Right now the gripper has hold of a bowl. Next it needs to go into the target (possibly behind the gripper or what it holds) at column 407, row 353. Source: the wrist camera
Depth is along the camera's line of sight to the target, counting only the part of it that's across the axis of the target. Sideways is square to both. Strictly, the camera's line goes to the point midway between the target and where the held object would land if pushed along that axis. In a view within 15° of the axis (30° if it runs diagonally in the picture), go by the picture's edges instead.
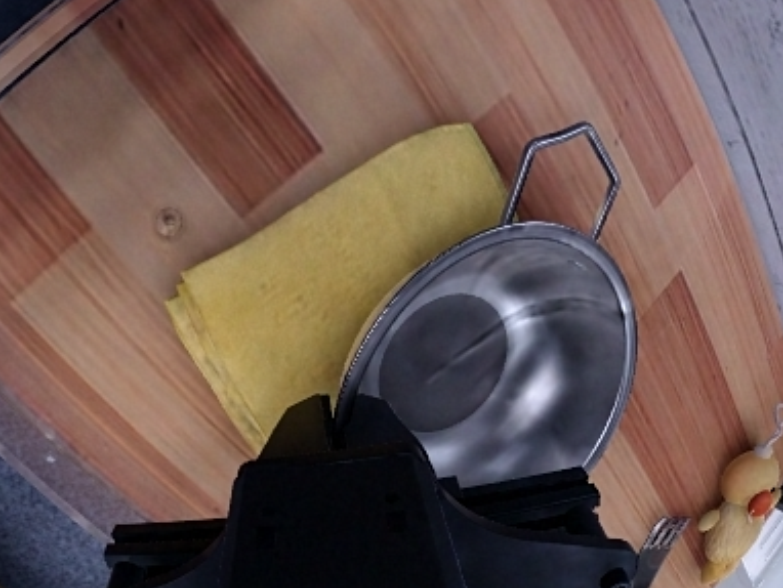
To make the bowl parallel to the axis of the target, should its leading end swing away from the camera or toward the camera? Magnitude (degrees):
away, 6°

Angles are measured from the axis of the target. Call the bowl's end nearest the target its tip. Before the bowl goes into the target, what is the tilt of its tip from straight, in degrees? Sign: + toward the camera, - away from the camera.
+6°

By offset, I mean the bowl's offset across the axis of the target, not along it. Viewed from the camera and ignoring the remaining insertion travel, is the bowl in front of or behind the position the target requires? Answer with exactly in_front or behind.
behind

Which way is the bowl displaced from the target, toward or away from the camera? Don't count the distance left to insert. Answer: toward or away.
away

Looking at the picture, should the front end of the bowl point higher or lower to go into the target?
lower

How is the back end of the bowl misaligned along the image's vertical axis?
Tilted down
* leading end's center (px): (444, 364)
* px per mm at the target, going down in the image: 3.4
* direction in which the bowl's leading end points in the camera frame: [-0.46, -0.27, 0.84]
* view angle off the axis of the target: 32°
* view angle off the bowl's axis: 41°
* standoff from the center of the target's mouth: 5.5 mm
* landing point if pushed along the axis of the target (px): (436, 359)
